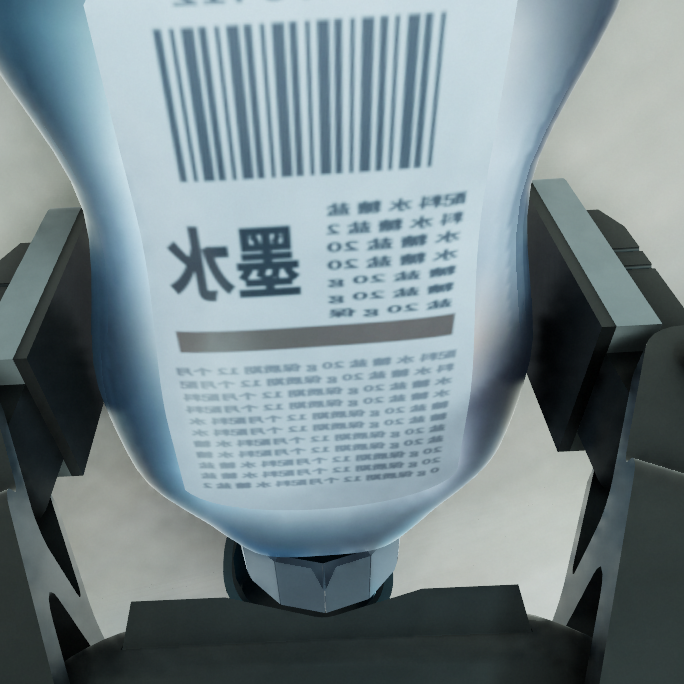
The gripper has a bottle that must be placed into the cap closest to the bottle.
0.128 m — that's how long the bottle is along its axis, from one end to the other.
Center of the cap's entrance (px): [308, 558]
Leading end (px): [320, 535]
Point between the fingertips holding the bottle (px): [307, 247]
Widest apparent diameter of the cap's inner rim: 148 px
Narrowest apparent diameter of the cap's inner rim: 123 px
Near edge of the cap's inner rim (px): [300, 627]
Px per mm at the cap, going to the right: 4.3
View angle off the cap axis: 37°
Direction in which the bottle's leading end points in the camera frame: [0.04, 0.74, 0.67]
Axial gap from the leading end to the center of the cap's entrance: 0.0125 m
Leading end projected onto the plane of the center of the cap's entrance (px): [315, 570]

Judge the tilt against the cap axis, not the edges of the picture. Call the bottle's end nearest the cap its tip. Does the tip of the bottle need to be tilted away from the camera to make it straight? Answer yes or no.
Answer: no

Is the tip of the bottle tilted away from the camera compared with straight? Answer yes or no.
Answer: yes

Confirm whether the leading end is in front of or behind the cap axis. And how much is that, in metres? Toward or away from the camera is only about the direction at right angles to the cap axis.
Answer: In front, 0.0030 m

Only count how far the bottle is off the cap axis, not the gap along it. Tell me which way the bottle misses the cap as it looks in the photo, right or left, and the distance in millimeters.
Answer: Right, 2.0 millimeters

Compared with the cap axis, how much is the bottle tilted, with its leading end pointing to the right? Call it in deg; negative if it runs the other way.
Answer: 5

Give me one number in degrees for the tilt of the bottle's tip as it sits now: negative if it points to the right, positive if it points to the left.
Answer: -5°
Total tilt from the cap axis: 8°
